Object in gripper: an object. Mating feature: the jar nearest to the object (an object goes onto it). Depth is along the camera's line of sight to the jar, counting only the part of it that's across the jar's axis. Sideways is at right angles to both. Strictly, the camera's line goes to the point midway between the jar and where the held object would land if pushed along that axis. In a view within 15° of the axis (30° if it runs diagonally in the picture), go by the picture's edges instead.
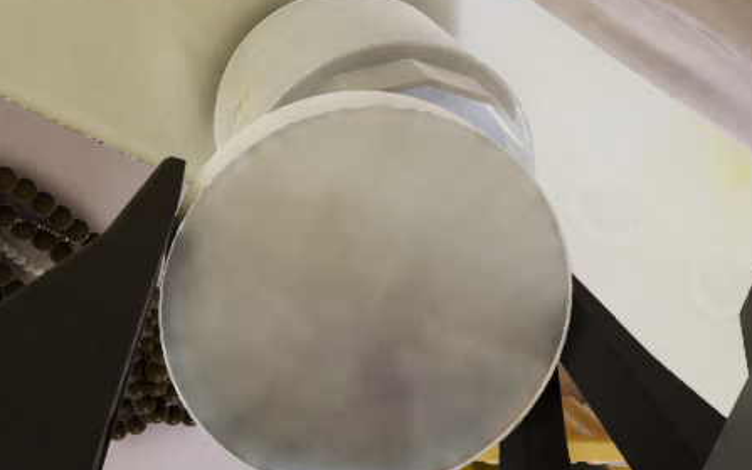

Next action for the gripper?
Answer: Tilt the object's tail end 15 degrees further from the camera, pivoting on its leading end. Move the object 13.2 mm to the right and 11.0 mm further from the camera. Then slide it straight on.
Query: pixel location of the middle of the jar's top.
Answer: [405, 216]
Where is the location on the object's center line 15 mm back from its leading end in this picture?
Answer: [372, 312]
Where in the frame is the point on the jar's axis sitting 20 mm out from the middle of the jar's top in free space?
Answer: [441, 270]
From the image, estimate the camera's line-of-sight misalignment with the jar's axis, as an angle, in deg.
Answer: 34 degrees
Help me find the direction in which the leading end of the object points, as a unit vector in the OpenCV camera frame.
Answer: [-0.15, -0.26, 0.95]
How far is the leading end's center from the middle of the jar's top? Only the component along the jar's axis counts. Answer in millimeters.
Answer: 24.7 mm
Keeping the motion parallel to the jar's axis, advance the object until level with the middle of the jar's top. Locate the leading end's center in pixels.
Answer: [321, 210]
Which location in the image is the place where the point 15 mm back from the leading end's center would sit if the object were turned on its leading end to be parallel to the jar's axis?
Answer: [382, 331]
